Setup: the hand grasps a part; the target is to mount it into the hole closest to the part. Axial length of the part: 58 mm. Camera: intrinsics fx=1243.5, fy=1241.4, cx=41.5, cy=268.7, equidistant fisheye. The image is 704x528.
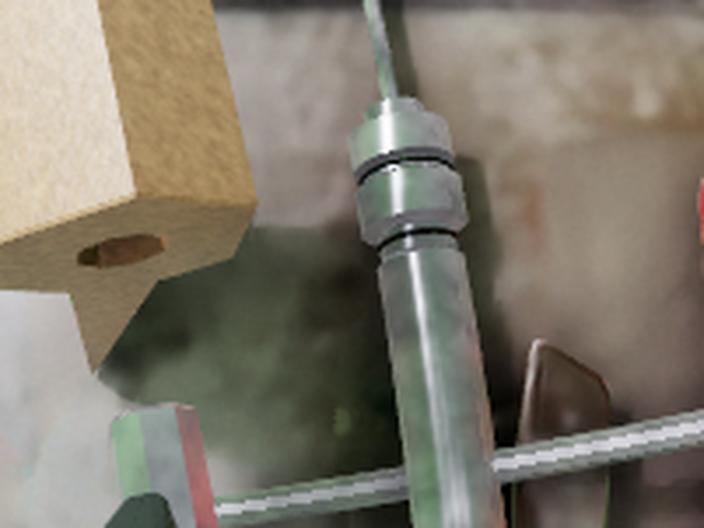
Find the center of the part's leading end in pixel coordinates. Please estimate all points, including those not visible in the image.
x=151, y=415
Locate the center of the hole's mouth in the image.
x=122, y=251
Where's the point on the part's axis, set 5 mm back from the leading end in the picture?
x=157, y=451
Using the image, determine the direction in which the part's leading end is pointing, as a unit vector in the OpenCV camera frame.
[-0.14, -0.91, 0.38]
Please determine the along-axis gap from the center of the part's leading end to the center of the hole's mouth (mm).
24.5 mm
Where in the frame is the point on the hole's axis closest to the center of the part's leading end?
x=153, y=420
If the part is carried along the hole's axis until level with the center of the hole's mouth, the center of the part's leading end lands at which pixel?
x=119, y=243
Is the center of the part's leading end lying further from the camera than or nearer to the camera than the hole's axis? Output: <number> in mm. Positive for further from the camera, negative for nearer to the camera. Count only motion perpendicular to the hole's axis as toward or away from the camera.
-3.8
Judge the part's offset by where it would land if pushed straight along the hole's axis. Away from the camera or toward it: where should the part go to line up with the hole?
Away from it
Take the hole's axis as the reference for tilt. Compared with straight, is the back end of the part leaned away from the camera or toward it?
Toward the camera
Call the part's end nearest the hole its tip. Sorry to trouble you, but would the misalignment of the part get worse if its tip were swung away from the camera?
Yes
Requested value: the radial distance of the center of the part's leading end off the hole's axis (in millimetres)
3.8 mm
